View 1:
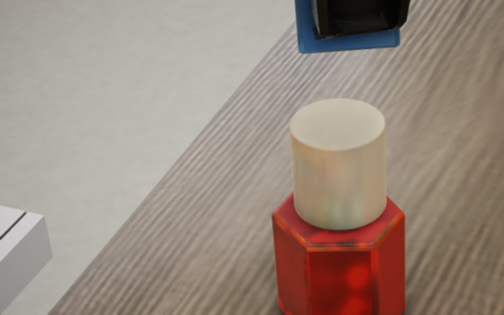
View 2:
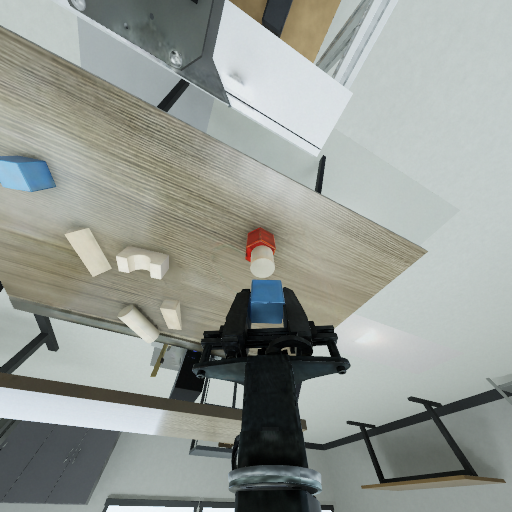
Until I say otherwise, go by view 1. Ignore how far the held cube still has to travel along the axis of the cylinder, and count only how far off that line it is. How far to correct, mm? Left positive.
3.9 mm
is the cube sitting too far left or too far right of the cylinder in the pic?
too far right
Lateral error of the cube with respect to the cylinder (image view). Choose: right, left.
Right
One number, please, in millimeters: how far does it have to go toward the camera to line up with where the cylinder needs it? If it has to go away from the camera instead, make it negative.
+2.9 mm
